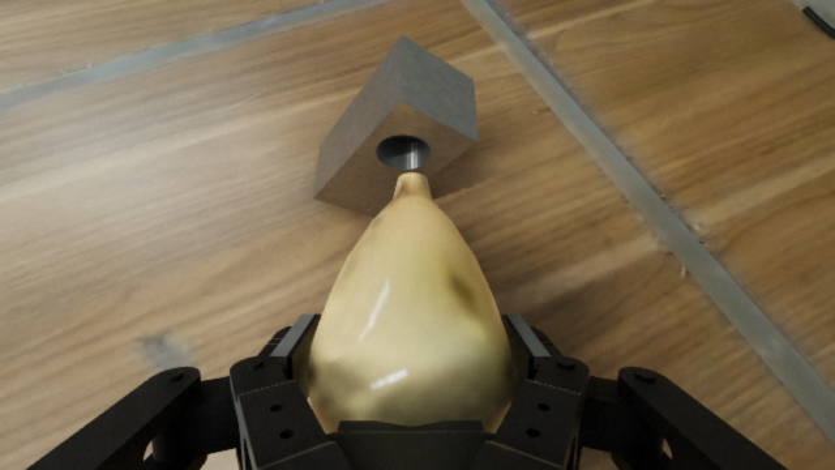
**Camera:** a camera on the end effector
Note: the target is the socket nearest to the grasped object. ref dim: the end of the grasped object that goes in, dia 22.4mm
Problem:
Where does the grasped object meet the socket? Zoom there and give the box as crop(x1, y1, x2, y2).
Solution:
crop(250, 90, 560, 400)
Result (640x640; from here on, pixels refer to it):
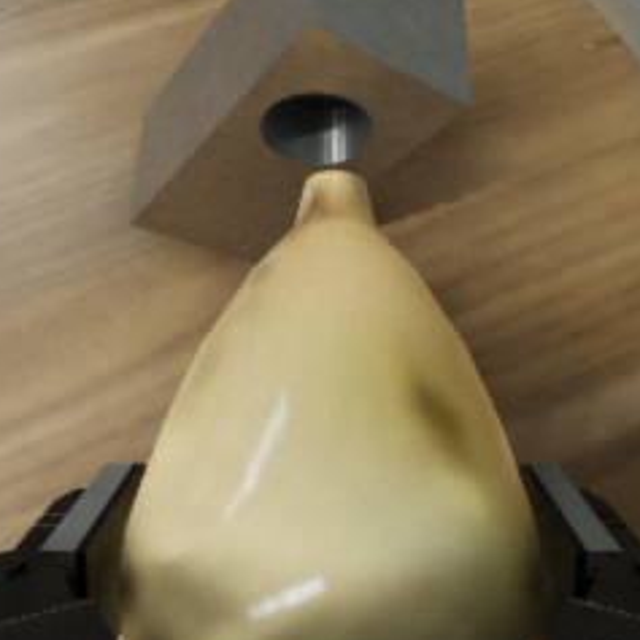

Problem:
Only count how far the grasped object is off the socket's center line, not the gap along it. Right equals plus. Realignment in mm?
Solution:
-3.9 mm

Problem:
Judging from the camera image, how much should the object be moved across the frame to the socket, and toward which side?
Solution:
3.9 mm toward the left

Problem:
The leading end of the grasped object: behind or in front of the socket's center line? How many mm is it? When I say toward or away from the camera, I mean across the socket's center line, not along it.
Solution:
0.1 mm in front

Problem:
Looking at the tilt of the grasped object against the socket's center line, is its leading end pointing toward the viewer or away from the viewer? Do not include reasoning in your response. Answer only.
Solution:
toward

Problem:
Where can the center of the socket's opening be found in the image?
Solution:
(317, 131)

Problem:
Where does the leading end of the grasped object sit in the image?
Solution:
(335, 180)

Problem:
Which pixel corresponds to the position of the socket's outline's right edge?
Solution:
(374, 132)

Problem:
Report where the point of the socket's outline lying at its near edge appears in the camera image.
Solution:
(317, 92)

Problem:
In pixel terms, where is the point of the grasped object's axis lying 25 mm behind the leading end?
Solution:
(334, 300)

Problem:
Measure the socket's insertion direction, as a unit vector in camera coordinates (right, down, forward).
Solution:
[0.00, -0.90, 0.43]

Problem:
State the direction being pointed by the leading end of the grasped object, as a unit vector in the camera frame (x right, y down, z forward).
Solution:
[0.00, -0.95, 0.31]

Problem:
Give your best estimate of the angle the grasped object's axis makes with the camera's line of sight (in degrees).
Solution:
63

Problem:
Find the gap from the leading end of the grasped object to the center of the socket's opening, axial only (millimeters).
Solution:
12.2

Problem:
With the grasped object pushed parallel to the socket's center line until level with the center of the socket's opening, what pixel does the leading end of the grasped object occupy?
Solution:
(335, 131)
